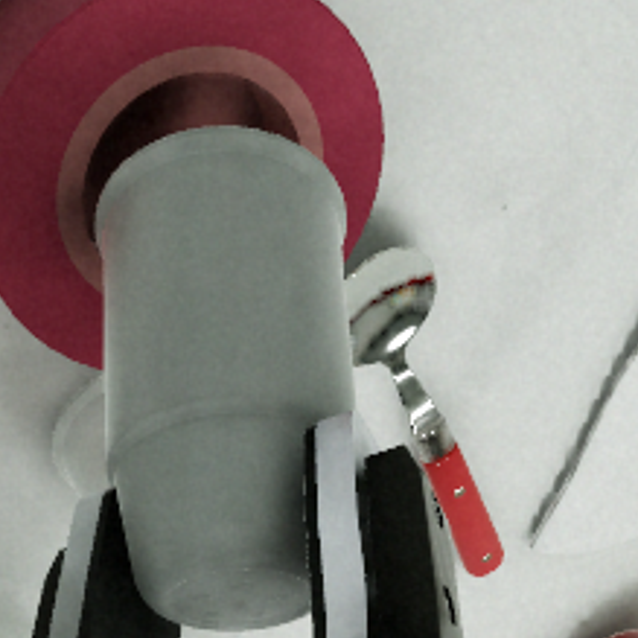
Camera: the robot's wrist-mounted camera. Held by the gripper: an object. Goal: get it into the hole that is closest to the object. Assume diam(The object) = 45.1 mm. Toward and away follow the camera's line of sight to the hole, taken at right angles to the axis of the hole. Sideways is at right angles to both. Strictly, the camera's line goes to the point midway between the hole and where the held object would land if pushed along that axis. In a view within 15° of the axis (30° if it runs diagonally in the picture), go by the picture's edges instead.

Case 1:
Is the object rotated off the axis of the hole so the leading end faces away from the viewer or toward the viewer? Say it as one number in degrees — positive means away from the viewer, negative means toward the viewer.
0
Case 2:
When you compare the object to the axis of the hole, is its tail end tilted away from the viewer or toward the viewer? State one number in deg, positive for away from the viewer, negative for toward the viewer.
0
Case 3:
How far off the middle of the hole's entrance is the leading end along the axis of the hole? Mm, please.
15.7 mm
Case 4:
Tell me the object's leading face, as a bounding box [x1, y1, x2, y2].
[95, 123, 345, 304]
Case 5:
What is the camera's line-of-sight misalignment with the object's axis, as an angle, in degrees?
44°
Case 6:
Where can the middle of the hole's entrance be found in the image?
(197, 186)
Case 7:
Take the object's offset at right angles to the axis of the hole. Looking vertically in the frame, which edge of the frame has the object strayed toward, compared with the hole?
The bottom edge
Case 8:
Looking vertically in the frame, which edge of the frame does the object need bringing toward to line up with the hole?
The top edge
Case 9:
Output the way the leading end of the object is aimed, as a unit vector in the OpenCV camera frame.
[-0.02, -0.78, 0.63]
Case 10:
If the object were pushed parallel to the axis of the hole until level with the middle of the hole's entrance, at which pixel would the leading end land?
(187, 190)
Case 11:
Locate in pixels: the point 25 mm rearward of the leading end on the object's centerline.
(226, 328)
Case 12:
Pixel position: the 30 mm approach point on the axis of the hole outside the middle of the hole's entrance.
(266, 251)
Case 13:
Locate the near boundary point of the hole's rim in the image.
(118, 112)
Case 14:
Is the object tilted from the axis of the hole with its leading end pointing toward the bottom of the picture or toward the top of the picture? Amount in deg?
Up, 28°
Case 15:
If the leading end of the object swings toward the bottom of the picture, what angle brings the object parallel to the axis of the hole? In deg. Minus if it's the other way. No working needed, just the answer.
28
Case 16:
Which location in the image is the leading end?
(220, 222)
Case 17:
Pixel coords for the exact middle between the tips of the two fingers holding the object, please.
(235, 482)
